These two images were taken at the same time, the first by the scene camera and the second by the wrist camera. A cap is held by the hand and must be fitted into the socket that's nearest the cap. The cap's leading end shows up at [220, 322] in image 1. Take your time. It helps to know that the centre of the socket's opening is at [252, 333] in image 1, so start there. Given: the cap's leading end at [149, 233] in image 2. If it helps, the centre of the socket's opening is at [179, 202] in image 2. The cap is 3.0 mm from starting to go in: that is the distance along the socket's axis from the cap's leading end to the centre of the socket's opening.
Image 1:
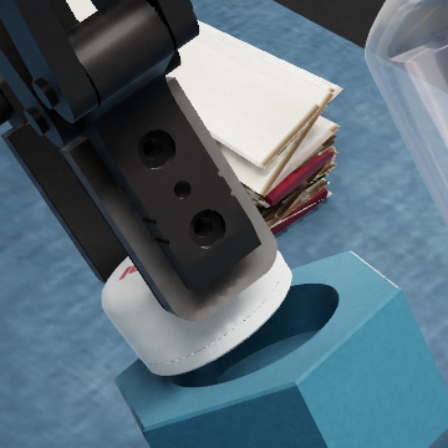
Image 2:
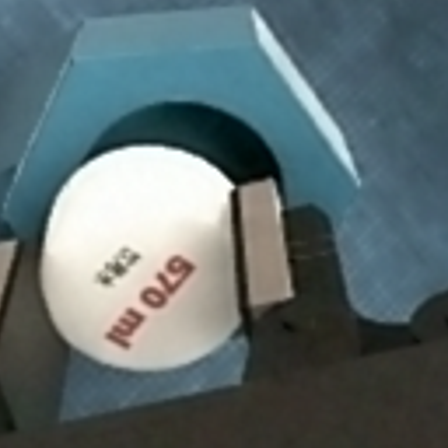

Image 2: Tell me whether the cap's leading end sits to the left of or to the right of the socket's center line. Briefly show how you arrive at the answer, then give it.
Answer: Leading end at [149, 233], socket at [179, 202]
Gap along the axis ≈ 3.0 mm
Pushed straight in, it lands at [149, 226]
Its miss has a component of 28.9 px to the left
Scale that way ≈ 6.05 px/mm
Offset = 28.9 / 6.05 = 4.8 mm
Answer: left

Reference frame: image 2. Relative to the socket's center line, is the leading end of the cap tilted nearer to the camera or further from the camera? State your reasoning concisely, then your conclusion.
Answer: Leading end at [149, 233]
10 mm back along its center line: [147, 265]
If it were straight, that would be at [147, 257]
The difference has a component of 8.5 px further from the camera
At about 5.88 px/mm, that's 8.5 / 5.88 = 1.4 mm
Its rear end leans asin(1.4 / 10) = 8° that way, so its leading end points nearer to the camera
Answer: nearer

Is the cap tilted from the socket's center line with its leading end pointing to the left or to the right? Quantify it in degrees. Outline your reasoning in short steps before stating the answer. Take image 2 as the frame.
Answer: Leading end at [149, 233]
10 mm back along its center line: [147, 265]
If it were straight, that would be at [147, 257]
The difference has a component of 0.2 px to the left
At about 6.4 px/mm, that's 0.2 / 6.4 = 0.0 mm
Its rear end leans asin(0.0 / 10) = 0° that way
Answer: 0°

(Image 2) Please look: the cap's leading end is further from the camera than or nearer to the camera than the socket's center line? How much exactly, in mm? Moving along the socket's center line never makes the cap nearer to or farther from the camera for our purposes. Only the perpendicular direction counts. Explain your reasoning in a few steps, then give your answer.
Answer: Image 2: leading end at [149, 233], socket at [179, 202]
Image 1: leading end at [220, 322], socket at [252, 333]
Let g be the gap along the axis, d the offset away from image 2's camera, and s the offset to the right in image 2
s ≈ -4.8 mm
In image 2 it looks 5.0 mm out along the axis: 0.36 g + 0.93 d + 0.03 s = 5.0
In image 1 it looks 4.6 mm out along the axis: 0.94 g + 0.01 d - 0.35 s = 4.6
Solving: g = 3.1 mm, d = 4.3 mm
Answer: further, 4.3 mm

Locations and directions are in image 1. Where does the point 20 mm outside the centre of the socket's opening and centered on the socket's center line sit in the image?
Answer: [205, 240]

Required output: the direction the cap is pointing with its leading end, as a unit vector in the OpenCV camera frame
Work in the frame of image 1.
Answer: [0.53, 0.79, 0.32]

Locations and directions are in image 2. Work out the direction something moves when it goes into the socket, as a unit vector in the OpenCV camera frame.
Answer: [0.00, -0.31, 0.95]

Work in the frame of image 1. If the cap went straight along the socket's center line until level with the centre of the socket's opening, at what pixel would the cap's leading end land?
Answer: [227, 335]
